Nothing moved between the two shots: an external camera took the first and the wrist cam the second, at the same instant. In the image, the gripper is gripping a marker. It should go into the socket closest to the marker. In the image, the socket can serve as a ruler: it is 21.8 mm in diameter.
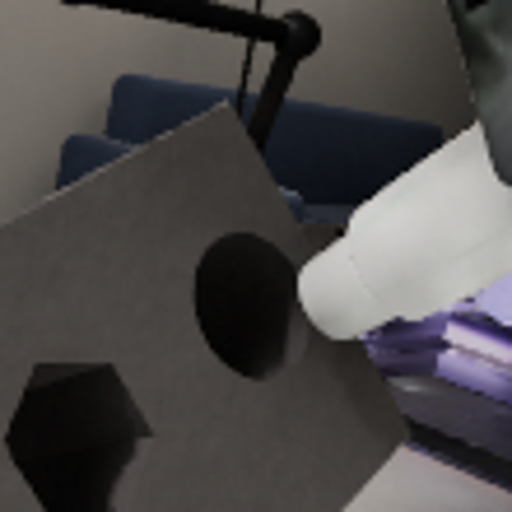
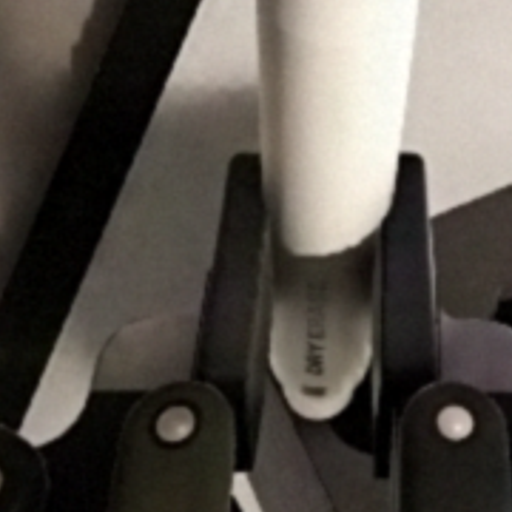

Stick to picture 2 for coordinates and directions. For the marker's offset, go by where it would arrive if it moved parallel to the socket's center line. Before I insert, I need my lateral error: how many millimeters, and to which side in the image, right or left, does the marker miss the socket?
11.8 mm, left
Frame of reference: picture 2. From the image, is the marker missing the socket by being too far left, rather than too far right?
Yes
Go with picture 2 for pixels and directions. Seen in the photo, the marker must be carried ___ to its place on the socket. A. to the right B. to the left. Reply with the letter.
A
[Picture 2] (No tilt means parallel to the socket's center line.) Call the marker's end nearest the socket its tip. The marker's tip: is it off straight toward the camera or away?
Away, by 10.3°.
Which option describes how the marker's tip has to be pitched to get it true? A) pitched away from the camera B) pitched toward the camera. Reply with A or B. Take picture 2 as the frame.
B
